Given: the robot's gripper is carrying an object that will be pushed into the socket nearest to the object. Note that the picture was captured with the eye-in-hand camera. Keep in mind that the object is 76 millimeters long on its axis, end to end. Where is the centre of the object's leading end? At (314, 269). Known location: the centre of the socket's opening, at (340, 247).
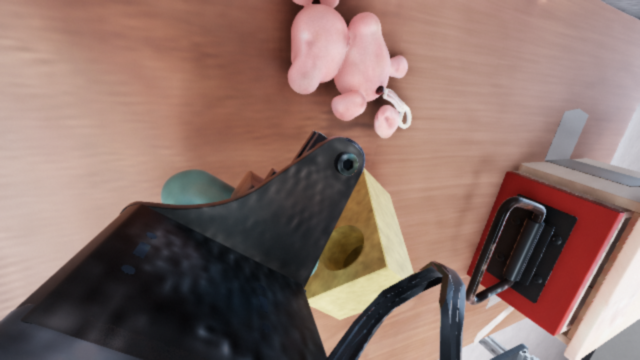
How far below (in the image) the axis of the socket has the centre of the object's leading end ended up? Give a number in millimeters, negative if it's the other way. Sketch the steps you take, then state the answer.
Leading end at (314, 269), socket at (340, 247)
Gap along the axis ≈ 8.7 mm
Pushed straight in, it lands at (325, 275)
Its miss has a component of 32.0 px down in the image
Scale that way ≈ 2.04 px/mm
Offset = 32.0 / 2.04 = 15.7 mm
So: 15.7
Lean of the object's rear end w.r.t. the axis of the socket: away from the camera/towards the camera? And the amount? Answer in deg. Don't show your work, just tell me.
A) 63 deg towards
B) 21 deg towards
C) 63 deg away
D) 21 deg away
D
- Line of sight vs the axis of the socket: 44 deg
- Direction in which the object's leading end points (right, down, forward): [0.79, 0.56, 0.26]
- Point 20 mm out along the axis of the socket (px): (315, 229)
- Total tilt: 21 deg
